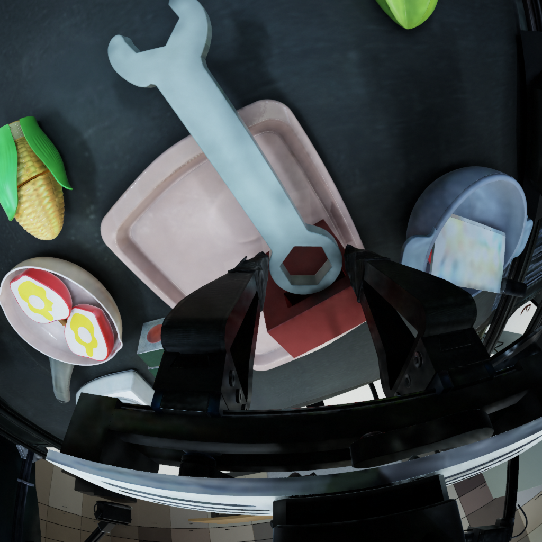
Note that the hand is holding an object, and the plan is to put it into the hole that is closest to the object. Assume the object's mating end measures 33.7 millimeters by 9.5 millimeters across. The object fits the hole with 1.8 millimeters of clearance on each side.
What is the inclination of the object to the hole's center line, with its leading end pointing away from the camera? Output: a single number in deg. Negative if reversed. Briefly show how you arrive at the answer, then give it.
Leading end at (320, 285)
50 mm back along its center line: (275, 212)
If it were straight, that would be at (275, 217)
The difference has a component of 4.8 px farther from the camera
At about 0.96 px/mm, that's 4.8 / 0.96 = 5.0 mm
Its rear end leans asin(5.0 / 50) = 6° that way, so its leading end points closer to the camera
Answer: -6

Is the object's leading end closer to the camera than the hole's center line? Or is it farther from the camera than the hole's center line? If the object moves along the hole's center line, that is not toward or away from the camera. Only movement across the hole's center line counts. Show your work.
Leading end at (320, 285), hole at (313, 285)
Gap along the axis ≈ 0.7 mm
Pushed straight in, it lands at (320, 286)
Its miss has a component of 5.0 px closer to the camera
Scale that way ≈ 1.21 px/mm
Offset = 5.0 / 1.21 = 4.1 mm
Answer: Closer

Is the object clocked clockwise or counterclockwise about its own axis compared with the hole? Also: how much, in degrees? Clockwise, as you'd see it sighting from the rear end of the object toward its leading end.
Clockwise, 6 degrees
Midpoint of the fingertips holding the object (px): (304, 255)
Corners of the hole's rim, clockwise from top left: (283, 293), (338, 262), (346, 275), (287, 308)
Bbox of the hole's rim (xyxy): [283, 262, 346, 308]
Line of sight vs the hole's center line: 48 degrees
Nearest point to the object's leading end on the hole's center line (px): (313, 284)
